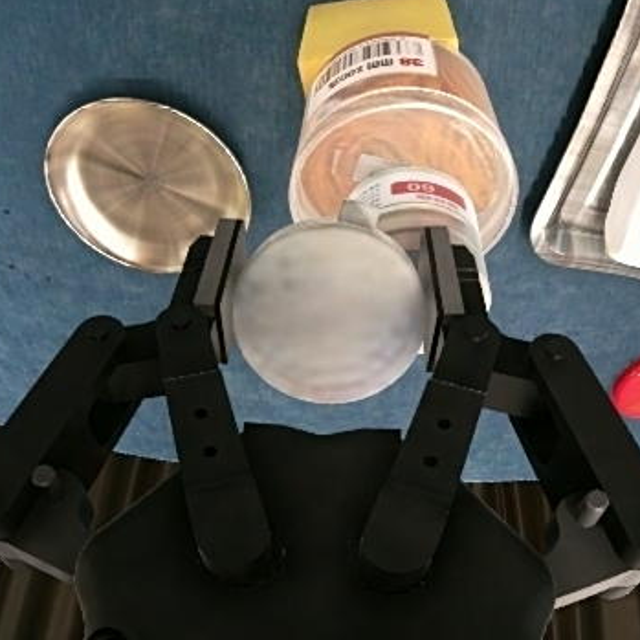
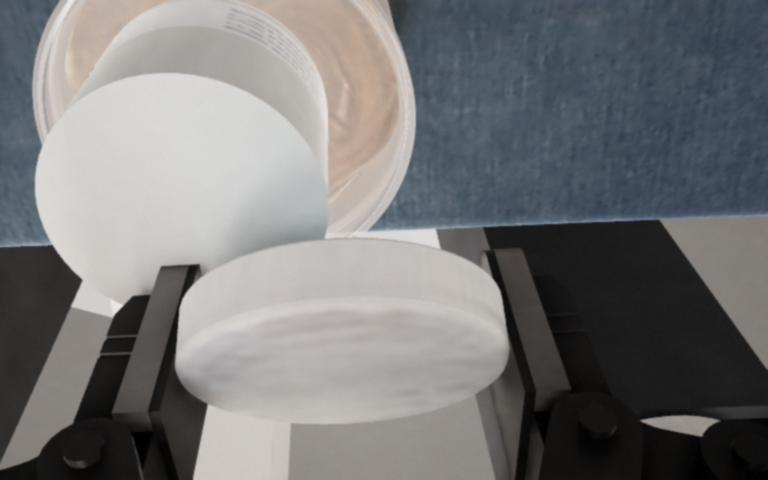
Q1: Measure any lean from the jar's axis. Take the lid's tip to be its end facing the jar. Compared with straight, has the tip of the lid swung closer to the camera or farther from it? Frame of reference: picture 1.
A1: farther
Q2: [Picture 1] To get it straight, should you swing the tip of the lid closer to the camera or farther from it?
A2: closer
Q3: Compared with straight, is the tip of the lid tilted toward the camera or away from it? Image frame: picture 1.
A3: The tip is tilted 27° away from the camera.
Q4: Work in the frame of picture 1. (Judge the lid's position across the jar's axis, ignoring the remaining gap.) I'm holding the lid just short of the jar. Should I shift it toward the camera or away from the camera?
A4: I should shift it away from the camera.
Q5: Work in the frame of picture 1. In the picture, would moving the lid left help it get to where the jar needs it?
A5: No
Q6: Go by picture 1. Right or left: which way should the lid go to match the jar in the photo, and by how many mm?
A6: Right, 24.5 mm
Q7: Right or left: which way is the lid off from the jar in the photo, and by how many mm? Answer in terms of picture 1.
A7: Left, 24.5 mm
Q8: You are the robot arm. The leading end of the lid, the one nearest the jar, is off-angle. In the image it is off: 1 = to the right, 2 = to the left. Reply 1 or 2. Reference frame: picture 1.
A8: 2
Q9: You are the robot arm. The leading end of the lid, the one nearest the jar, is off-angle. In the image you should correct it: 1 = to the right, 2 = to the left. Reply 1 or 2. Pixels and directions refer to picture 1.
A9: 1
